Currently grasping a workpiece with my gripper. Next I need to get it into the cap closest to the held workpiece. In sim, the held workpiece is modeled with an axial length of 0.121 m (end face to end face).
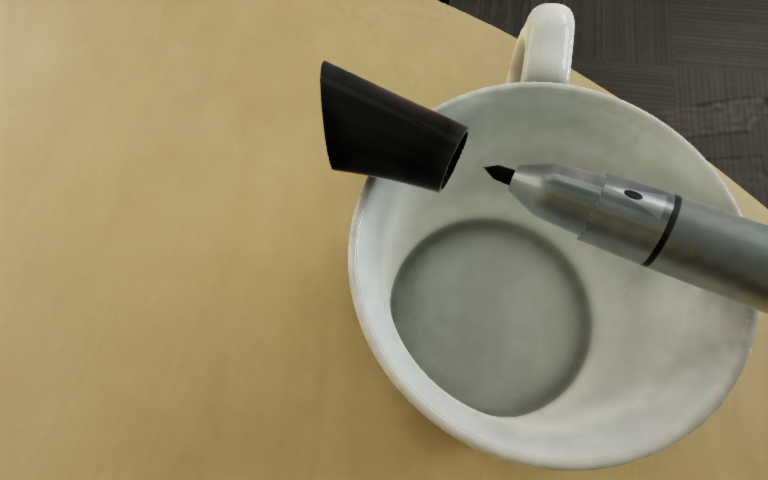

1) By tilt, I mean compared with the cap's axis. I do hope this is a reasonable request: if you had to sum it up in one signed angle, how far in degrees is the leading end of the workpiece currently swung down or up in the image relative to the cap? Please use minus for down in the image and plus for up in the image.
-4°
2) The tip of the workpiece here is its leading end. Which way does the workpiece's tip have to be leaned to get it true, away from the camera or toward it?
Toward
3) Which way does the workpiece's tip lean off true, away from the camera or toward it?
Away
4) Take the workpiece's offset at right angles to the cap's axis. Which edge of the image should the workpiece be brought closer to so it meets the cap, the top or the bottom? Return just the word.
bottom
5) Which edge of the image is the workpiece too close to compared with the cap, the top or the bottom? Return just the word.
top
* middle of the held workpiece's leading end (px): (483, 167)
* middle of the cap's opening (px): (454, 160)
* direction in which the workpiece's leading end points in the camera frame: [-0.88, -0.38, 0.29]
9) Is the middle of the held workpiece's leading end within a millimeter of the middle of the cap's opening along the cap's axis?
no
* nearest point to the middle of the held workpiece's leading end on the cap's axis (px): (480, 172)
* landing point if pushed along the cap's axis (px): (456, 155)
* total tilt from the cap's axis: 7 deg
